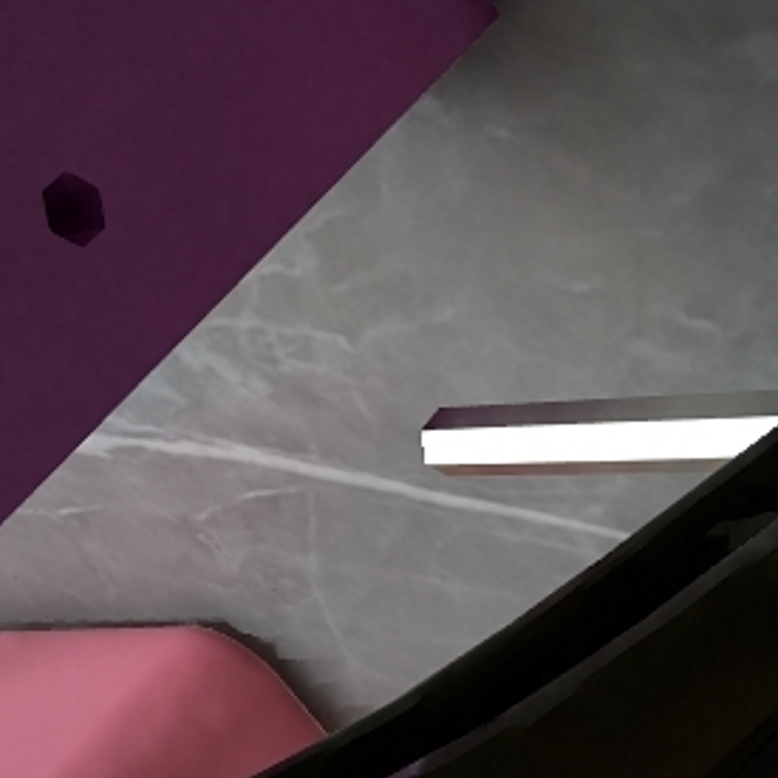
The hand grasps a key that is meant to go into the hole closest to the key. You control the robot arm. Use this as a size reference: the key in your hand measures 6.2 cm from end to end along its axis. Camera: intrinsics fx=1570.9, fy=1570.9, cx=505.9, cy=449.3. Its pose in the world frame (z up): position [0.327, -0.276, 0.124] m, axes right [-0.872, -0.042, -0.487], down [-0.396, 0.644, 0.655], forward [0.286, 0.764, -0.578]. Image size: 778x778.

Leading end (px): (438, 441)
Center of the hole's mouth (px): (74, 209)
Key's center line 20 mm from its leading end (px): (693, 436)
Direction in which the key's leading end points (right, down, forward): [-0.75, 0.01, 0.66]
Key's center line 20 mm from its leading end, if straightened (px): (692, 431)
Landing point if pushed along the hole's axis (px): (113, 454)
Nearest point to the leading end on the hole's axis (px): (397, 137)
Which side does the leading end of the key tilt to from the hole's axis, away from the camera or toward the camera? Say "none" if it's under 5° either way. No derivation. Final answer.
none
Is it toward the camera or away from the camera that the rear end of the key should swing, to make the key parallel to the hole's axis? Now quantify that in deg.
0°
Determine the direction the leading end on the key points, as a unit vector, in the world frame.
[0.84, 0.54, -0.01]
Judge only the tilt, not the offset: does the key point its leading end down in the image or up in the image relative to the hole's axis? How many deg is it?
Up, 1°
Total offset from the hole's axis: 19.7 mm
